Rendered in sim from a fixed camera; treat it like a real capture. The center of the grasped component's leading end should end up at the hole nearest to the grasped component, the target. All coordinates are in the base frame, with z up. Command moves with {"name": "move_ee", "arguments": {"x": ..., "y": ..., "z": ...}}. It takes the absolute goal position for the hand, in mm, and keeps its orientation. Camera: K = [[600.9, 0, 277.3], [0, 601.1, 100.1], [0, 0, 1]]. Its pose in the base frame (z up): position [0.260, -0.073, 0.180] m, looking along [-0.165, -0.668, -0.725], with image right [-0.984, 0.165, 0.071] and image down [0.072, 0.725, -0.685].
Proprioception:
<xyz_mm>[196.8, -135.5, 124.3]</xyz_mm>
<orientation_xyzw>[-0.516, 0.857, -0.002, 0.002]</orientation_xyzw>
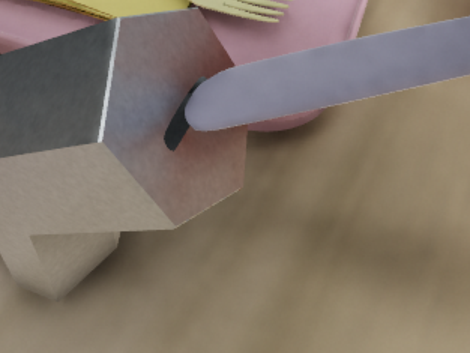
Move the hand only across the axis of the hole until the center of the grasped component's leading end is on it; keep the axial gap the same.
{"name": "move_ee", "arguments": {"x": 195.5, "y": -134.9, "z": 122.2}}
